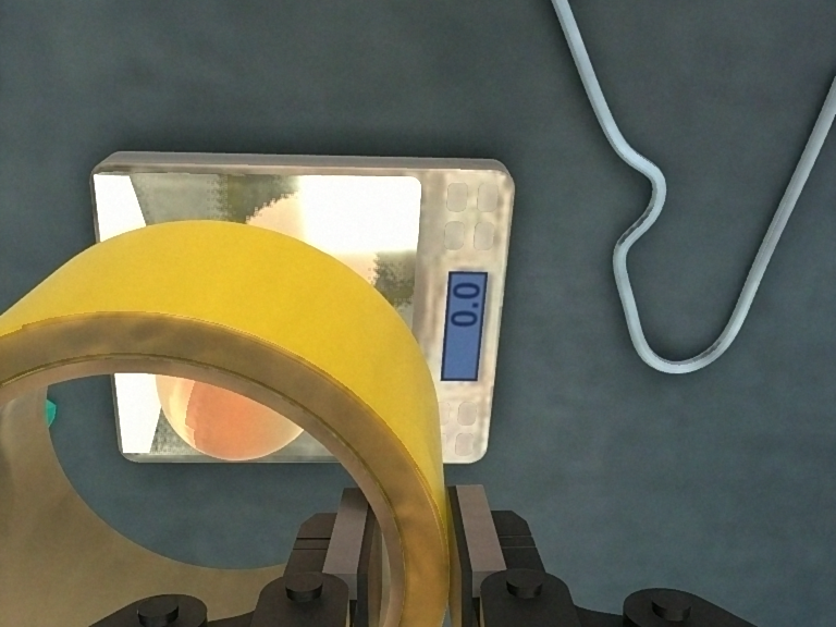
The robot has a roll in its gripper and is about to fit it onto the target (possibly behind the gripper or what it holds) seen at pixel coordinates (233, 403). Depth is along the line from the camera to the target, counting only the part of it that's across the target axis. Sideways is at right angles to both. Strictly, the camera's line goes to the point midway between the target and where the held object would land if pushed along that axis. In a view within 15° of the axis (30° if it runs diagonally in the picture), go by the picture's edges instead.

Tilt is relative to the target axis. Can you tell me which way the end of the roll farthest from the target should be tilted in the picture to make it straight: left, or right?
Right
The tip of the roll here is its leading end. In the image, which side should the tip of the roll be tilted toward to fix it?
Left
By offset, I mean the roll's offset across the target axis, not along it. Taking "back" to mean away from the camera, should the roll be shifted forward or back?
back
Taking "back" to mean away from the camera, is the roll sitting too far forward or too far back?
too far forward
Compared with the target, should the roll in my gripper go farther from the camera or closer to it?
It should go farther from the camera.
